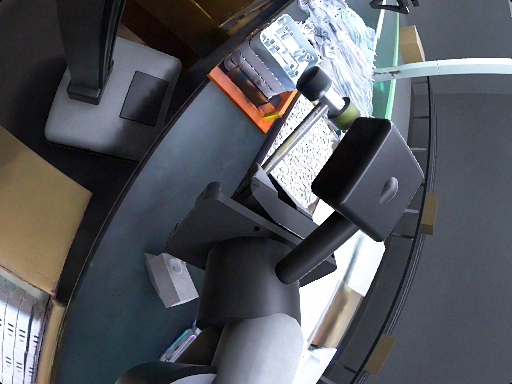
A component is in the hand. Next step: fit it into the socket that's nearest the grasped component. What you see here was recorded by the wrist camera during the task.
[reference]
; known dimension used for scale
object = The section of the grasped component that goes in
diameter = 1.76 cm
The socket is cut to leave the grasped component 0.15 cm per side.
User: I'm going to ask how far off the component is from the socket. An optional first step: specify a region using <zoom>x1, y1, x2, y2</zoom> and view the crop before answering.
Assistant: <zoom>130, 230, 230, 330</zoom>
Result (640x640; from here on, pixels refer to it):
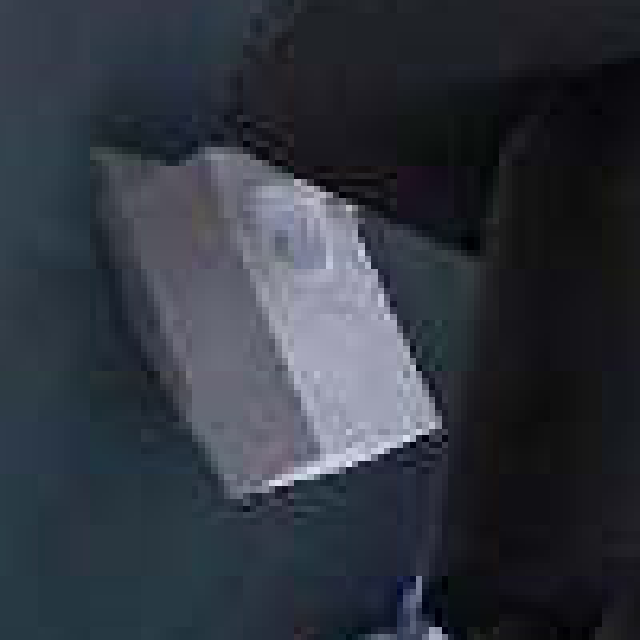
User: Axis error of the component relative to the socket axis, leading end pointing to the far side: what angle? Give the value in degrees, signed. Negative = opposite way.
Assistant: 20
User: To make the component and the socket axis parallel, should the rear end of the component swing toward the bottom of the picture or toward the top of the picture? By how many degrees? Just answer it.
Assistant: 12° down
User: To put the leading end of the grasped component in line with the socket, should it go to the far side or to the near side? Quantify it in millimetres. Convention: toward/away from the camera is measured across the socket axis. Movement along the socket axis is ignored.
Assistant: Hard to tell from this view: somewhere between 9.0 mm to the near side and 2.0 mm to the far side. I'd look again from closer, or from another side.
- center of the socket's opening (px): [293, 228]
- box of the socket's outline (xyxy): [258, 183, 327, 273]
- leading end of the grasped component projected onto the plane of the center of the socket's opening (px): [294, 231]
